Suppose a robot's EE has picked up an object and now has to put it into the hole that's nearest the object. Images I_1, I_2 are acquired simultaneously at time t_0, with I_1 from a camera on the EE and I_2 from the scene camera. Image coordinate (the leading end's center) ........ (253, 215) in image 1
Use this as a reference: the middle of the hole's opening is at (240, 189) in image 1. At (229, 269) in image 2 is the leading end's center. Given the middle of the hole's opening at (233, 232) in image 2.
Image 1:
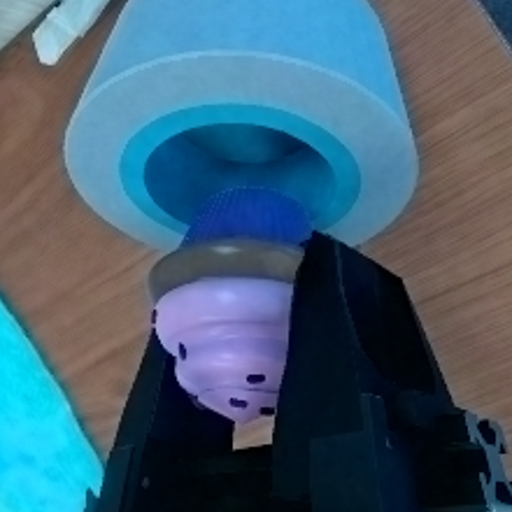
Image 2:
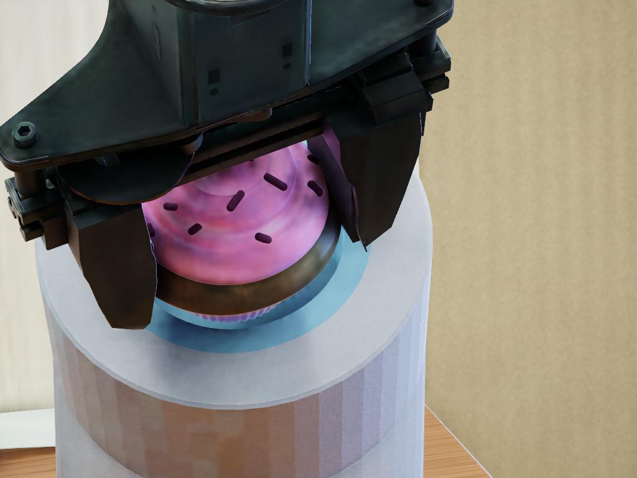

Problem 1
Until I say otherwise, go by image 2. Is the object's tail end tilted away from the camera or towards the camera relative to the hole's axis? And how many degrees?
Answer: away, 0.7°

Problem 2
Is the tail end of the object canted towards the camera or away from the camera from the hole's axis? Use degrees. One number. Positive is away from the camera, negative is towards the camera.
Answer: +0.7

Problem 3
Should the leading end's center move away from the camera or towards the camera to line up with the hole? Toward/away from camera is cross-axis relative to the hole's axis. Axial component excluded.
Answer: away

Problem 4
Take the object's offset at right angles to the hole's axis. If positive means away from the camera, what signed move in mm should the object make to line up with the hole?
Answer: +11.1 mm

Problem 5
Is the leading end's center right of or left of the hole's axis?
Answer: left

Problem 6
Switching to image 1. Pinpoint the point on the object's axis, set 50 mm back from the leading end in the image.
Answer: (243, 421)

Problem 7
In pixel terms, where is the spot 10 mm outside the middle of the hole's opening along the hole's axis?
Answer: (237, 221)

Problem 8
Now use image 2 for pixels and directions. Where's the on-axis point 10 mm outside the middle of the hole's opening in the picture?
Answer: (232, 209)

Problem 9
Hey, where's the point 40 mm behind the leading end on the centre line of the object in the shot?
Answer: (225, 173)

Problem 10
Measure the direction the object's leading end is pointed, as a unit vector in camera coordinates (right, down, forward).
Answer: [-0.01, 0.54, 0.84]

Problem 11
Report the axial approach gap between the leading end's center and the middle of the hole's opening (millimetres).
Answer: 1.6 mm

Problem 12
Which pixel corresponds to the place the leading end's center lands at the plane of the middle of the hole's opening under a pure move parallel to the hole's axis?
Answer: (229, 273)

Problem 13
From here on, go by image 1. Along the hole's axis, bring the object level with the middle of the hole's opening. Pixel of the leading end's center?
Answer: (253, 210)

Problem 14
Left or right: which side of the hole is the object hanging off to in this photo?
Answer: right

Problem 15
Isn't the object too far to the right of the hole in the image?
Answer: Yes
